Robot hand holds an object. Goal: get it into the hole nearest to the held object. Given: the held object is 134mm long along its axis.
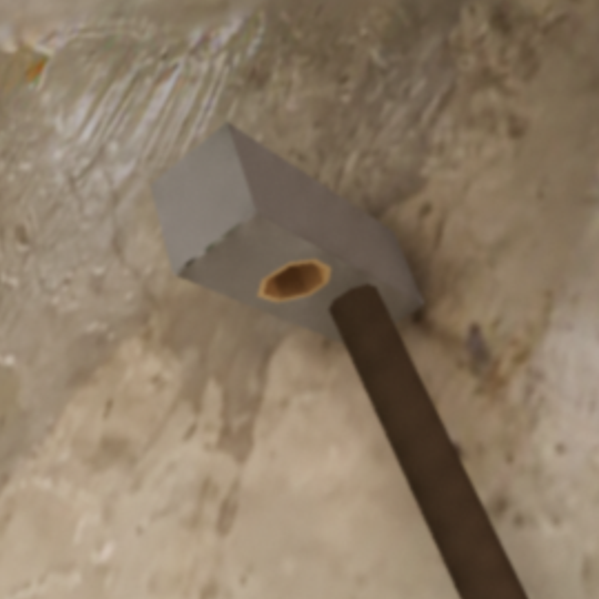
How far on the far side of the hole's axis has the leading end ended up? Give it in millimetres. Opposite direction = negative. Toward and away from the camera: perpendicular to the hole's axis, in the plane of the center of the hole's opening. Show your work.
Leading end at (352, 298), hole at (294, 282)
Gap along the axis ≈ 13.0 mm
Pushed straight in, it lands at (335, 253)
Its miss has a component of 14.2 px towards the camera
Scale that way ≈ 2.4 px/mm
Offset = 14.2 / 2.4 = 5.9 mm
So: -5.9
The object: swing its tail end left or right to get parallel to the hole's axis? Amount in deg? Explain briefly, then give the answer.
Leading end at (352, 298)
50 mm back along its center line: (448, 500)
If it were straight, that would be at (428, 500)
The difference has a component of 20.4 px right
At about 4.95 px/mm, that's 20.4 / 4.95 = 4.1 mm
Its tail end leans asin(4.1 / 50) = 5° that way, so its leading end points left
So: 5° left
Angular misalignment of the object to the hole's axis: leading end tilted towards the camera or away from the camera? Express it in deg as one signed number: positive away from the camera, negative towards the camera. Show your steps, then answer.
If it were straight, the object would be seen about 59° from end-on
It's seen about 67° from end-on
Its tail end leans 67 - 59 = 8° away from the camera, so its leading end points towards the camera
So: -8
